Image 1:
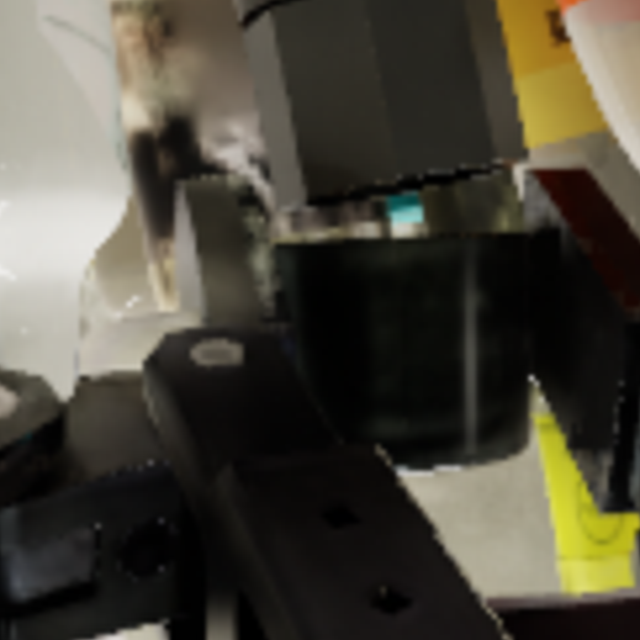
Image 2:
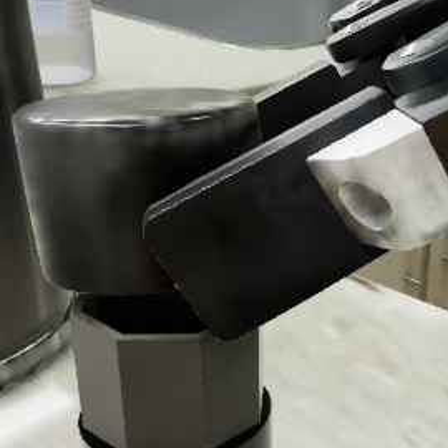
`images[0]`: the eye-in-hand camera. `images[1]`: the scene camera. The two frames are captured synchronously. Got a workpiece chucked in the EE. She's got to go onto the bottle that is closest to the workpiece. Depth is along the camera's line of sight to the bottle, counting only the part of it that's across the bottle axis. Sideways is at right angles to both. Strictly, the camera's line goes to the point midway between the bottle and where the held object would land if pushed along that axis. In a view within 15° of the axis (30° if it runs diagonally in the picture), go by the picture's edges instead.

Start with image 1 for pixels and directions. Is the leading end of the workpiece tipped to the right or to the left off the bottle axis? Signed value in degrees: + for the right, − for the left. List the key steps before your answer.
Leading end at (379, 236)
20 mm back along its center line: (385, 416)
If it were straight, that would be at (411, 414)
The difference has a component of 25.7 px to the left
At about 9.05 px/mm, that's 25.7 / 9.05 = 2.8 mm
Its back end leans asin(2.8 / 20) = 8° that way, so its leading end points to the right
Answer: 8

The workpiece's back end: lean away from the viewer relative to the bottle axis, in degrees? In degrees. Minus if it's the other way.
3

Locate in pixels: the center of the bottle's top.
(403, 186)

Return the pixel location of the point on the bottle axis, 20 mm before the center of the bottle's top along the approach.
(436, 364)

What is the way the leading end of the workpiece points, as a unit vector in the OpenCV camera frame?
[-0.04, -1.00, 0.06]

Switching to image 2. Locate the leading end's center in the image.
(165, 257)

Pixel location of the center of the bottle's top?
(171, 295)

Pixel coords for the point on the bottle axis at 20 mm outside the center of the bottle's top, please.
(163, 175)

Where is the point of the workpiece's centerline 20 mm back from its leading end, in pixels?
(145, 131)

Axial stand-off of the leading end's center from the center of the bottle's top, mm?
4.9 mm

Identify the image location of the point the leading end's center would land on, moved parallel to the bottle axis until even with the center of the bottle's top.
(166, 285)

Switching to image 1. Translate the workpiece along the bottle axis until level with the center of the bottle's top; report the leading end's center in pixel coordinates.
(370, 192)

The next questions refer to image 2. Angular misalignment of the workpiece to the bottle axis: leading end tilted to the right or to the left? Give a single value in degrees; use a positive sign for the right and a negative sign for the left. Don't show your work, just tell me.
4
